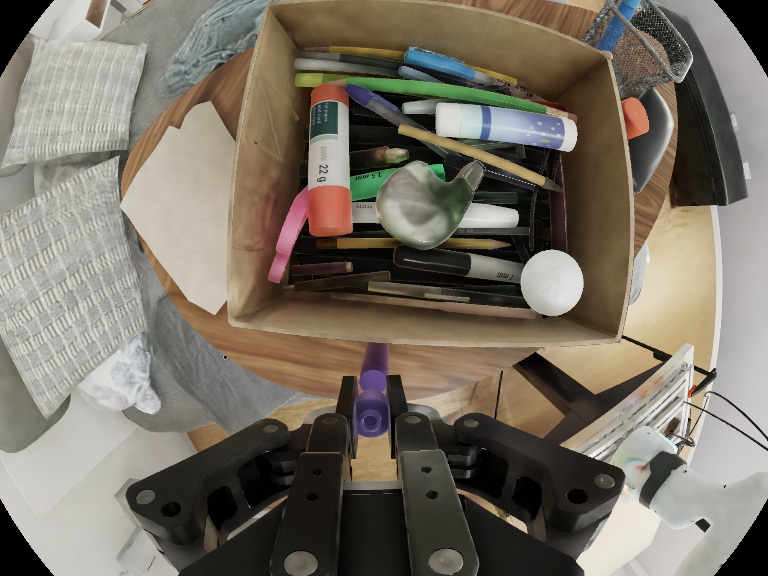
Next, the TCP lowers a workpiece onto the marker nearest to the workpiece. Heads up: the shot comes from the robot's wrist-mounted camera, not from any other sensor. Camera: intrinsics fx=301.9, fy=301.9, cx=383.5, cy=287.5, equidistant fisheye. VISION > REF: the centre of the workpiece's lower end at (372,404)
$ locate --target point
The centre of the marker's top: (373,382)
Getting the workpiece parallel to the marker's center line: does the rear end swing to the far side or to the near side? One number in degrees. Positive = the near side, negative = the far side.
-11
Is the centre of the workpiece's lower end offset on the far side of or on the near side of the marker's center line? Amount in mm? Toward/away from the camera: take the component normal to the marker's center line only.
Far side, 2.4 mm
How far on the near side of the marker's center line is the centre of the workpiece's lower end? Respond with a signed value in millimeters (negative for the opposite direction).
-2.4
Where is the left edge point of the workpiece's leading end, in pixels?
(355,403)
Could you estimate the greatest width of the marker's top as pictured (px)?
28 px
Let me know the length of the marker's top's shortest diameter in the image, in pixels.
25 px
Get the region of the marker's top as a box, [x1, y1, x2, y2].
[359, 369, 387, 395]
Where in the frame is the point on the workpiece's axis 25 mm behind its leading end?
(371,421)
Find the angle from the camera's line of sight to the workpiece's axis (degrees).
17°
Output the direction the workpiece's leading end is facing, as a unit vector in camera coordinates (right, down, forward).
[-0.02, 0.09, 1.00]
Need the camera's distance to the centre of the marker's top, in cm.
16.9 cm
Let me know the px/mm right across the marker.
1.8
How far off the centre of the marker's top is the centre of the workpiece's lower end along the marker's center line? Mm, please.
21.2 mm
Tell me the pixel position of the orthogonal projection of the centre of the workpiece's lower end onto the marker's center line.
(372,400)
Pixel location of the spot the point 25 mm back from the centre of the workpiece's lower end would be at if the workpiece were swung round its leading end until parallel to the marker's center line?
(370,432)
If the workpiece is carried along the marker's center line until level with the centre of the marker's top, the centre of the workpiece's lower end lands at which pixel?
(373,386)
